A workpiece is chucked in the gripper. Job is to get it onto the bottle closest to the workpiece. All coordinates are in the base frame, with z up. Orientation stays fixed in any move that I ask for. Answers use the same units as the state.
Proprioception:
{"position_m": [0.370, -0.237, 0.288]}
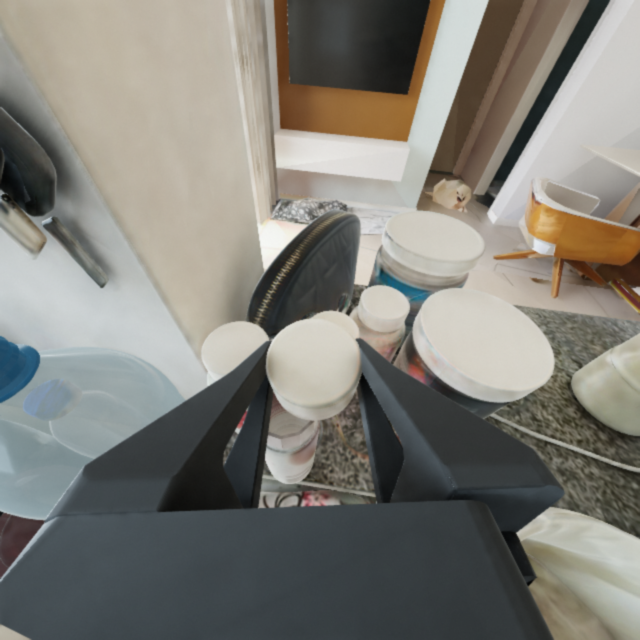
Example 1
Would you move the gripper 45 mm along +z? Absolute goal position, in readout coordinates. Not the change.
[0.370, -0.237, 0.333]
